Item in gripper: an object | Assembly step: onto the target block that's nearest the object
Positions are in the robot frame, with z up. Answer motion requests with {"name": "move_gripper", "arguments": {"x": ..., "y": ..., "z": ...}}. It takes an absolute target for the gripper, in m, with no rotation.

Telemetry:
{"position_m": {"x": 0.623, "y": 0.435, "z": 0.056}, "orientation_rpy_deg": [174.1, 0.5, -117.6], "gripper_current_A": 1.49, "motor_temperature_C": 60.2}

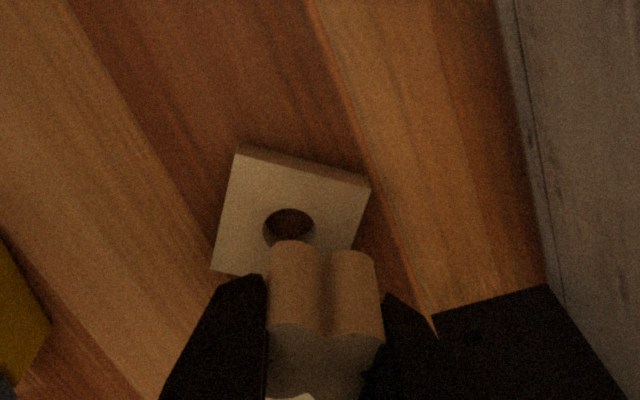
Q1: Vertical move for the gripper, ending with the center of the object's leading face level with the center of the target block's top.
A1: {"name": "move_gripper", "arguments": {"x": 0.623, "y": 0.435, "z": 0.023}}

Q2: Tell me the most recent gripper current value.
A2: 1.49 A
